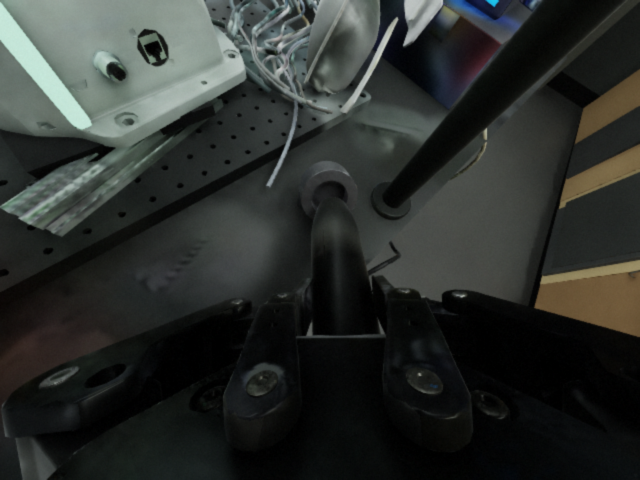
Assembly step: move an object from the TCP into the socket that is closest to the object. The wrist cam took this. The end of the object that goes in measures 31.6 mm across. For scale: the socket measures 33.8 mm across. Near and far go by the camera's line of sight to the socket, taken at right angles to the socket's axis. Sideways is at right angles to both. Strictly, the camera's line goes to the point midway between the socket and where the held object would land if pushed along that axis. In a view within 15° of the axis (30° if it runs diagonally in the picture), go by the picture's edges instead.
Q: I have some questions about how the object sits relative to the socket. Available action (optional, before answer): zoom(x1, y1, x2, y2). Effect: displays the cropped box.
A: zoom(240, 160, 450, 370)
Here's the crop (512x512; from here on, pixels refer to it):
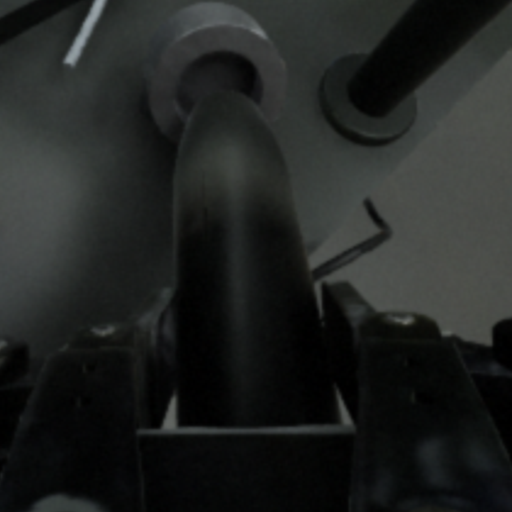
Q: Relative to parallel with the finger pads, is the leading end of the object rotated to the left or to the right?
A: left
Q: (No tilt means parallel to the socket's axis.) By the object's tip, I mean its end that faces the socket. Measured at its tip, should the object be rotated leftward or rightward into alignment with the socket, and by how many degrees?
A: Leftward, 10°
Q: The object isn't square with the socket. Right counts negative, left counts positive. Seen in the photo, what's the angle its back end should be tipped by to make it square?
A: -10°
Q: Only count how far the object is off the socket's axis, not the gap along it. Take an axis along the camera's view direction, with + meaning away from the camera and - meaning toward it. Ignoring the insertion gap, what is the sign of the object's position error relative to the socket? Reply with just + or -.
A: +
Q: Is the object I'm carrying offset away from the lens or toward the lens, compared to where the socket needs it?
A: It's offset away from the lens.
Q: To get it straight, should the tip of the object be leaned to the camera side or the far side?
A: Lean it 13° to the far side.
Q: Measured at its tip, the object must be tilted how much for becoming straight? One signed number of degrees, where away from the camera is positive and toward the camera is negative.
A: +13°
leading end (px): (223, 114)
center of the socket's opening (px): (218, 95)
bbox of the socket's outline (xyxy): [173, 50, 262, 134]
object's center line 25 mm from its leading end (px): (229, 164)
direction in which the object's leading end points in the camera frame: [-0.04, -0.79, 0.61]
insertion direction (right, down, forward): [-0.13, -0.59, 0.80]
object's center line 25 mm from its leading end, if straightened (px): (237, 148)
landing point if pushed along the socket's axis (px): (221, 108)
